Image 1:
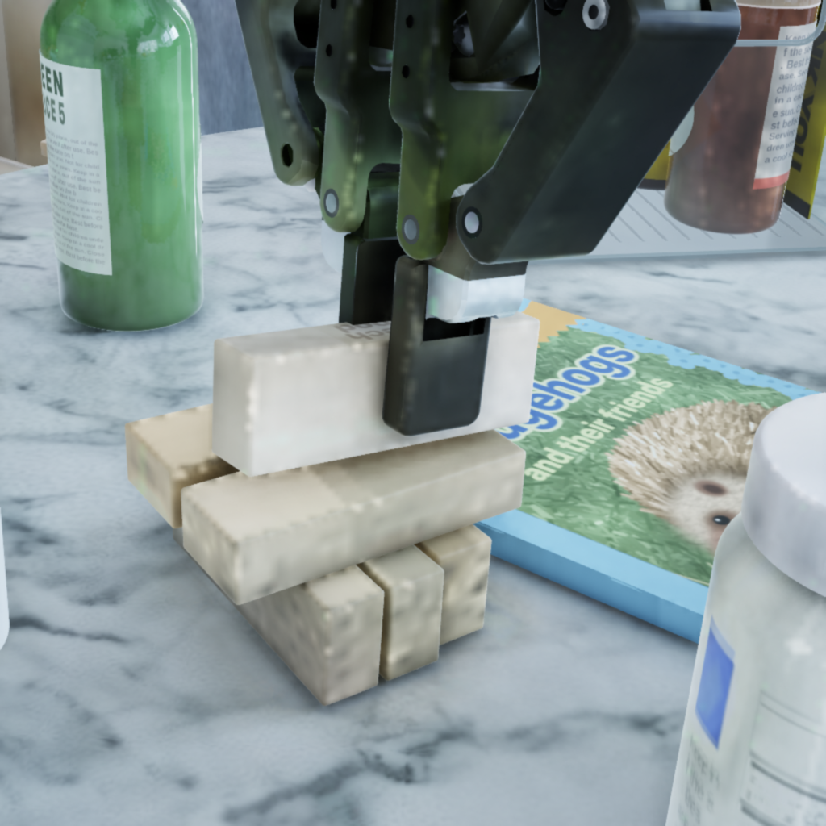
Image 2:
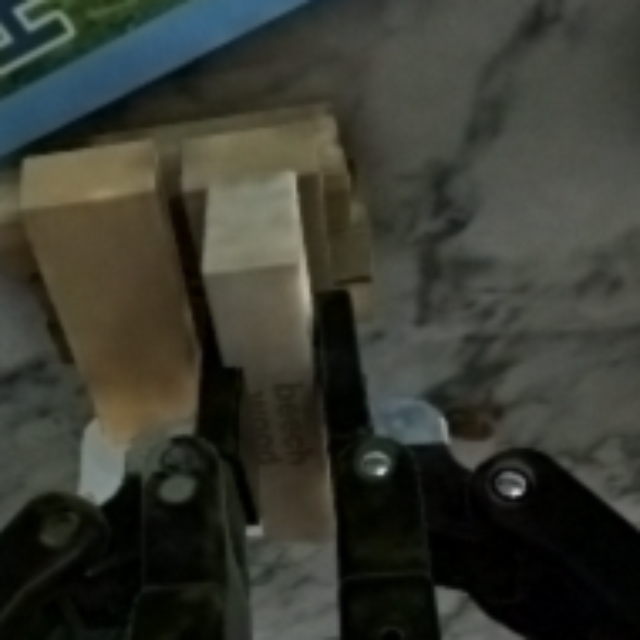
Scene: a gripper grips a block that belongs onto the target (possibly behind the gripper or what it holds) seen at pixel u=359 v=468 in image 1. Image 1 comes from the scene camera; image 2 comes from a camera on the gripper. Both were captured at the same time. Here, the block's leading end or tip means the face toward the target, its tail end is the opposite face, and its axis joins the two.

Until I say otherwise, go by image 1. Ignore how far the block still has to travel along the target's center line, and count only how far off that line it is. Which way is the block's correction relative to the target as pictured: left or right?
Left
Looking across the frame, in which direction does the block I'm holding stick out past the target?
To the right.
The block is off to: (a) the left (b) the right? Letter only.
b
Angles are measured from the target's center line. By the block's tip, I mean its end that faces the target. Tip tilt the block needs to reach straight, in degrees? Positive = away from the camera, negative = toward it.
+8°
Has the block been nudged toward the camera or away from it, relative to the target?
Away from it
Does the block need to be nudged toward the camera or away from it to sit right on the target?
Toward it
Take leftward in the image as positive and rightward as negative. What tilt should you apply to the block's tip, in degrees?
-2°
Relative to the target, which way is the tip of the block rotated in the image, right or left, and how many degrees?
Left, 2 degrees
